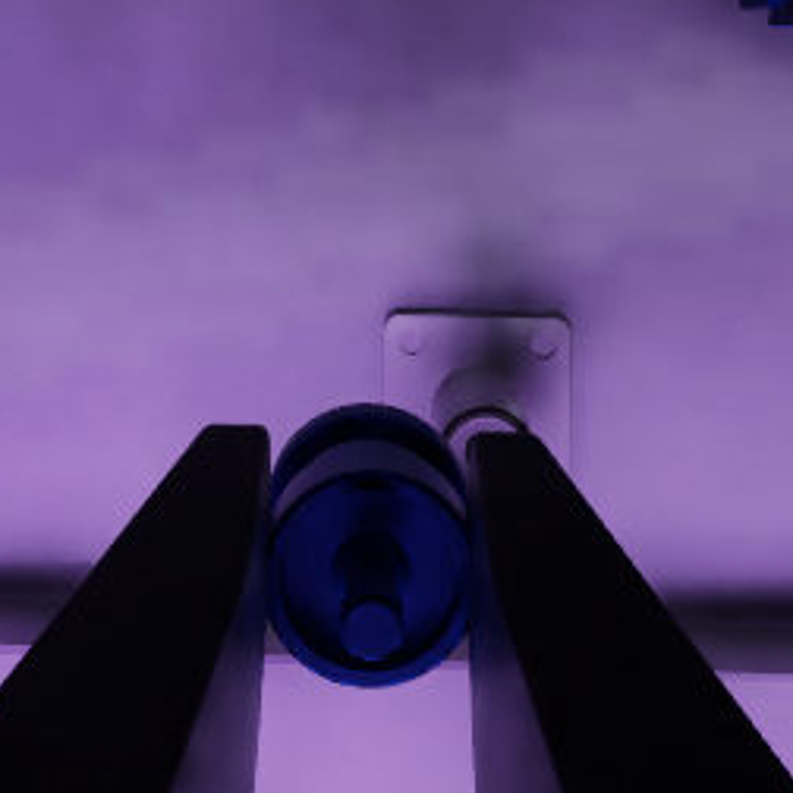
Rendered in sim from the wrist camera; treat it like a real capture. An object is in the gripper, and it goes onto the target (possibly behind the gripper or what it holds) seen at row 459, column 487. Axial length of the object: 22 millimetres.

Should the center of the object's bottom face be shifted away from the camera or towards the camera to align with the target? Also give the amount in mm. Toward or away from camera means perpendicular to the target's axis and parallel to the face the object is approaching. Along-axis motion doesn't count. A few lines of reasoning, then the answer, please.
Leading end at [367, 500], target at [487, 459]
Gap along the axis ≈ 14.5 mm
Pushed straight on, it lands at [370, 441]
Its miss has a component of 26.8 px towards the camera
Scale that way ≈ 12.15 px/mm
Offset = 26.8 / 12.15 = 2.2 mm
So: 2.2 mm away
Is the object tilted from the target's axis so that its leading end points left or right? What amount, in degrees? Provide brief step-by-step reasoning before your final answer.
Leading end at [367, 500]
20 mm back along its center line: [372, 614]
If it were straight, that would be at [361, 615]
The difference has a component of 11.0 px right
At about 17.08 px/mm, that's 11.0 / 17.08 = 0.6 mm
Its back end leans asin(0.6 / 20) = 2° that way, so its leading end points left
So: 2° left
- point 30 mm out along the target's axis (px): [520, 610]
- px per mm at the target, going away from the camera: 12.2
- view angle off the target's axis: 17°
